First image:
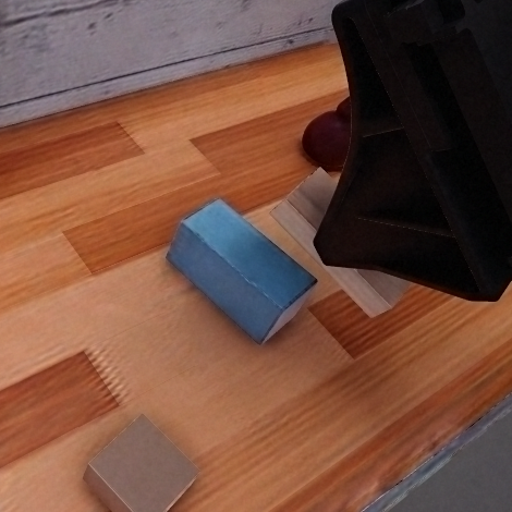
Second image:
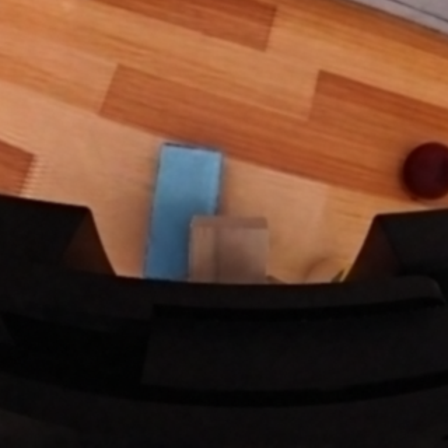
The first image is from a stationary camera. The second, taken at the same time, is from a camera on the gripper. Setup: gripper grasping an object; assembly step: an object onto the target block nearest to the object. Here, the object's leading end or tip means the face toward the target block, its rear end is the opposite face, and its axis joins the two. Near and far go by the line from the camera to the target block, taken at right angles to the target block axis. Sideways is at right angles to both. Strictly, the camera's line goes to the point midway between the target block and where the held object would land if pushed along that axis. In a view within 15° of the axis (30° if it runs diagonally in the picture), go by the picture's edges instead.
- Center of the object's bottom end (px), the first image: [335, 247]
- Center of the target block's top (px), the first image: [248, 249]
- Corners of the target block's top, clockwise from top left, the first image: [179, 219], [218, 195], [320, 280], [283, 311]
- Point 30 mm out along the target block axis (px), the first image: [272, 203]
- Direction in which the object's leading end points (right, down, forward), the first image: [-0.26, 0.44, 0.86]
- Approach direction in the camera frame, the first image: [-0.17, 0.68, 0.71]
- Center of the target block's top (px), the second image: [183, 214]
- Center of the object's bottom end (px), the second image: [227, 286]
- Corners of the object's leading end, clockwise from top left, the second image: [193, 214], [267, 216], [258, 347], [191, 345]
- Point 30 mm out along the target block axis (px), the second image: [185, 216]
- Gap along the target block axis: 15.0 mm
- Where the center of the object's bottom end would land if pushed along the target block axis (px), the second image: [223, 280]
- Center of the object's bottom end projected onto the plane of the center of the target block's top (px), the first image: [321, 268]
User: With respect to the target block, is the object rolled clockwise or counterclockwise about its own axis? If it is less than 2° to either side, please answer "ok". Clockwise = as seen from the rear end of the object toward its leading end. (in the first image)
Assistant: Counterclockwise
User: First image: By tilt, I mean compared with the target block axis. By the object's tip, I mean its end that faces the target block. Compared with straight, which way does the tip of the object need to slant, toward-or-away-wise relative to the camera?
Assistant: Toward the camera
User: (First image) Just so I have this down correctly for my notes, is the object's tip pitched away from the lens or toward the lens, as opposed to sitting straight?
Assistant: Away
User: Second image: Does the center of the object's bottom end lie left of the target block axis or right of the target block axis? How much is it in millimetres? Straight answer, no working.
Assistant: Right, 16.8 mm
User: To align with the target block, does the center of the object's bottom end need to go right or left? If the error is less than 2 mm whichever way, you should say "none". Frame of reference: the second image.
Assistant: Left
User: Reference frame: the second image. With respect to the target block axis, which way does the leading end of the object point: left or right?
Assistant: Right
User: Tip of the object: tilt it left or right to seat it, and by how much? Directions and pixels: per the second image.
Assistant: Left by 8°
